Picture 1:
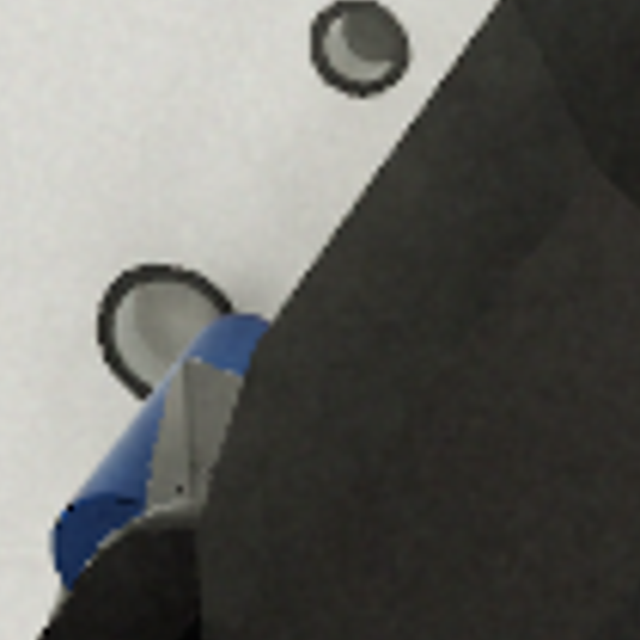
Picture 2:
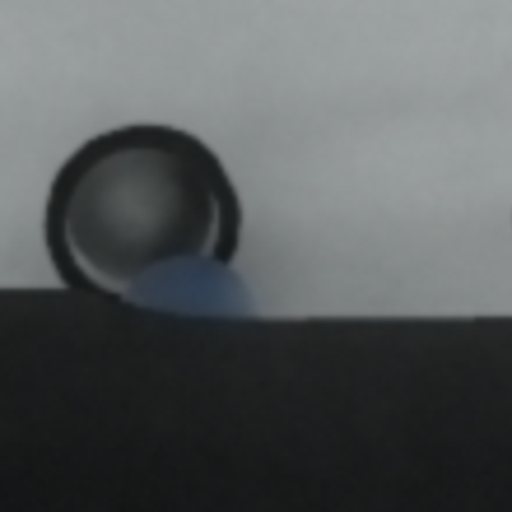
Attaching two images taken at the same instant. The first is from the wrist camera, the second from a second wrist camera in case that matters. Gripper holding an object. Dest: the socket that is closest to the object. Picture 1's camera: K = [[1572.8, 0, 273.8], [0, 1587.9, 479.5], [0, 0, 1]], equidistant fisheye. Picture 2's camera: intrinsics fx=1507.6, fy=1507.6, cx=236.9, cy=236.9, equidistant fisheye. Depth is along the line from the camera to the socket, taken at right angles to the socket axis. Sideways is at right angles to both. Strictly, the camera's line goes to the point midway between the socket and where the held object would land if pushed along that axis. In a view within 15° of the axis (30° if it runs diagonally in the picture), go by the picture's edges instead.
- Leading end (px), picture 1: (247,367)
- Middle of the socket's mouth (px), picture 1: (171,339)
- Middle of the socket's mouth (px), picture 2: (142,224)
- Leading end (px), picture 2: (188,324)
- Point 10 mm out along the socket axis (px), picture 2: (145,243)
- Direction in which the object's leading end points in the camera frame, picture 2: [-0.09, -0.21, 0.97]
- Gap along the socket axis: 3.0 mm
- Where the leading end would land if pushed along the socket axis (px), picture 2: (186,317)
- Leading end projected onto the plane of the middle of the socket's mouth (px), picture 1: (254,358)
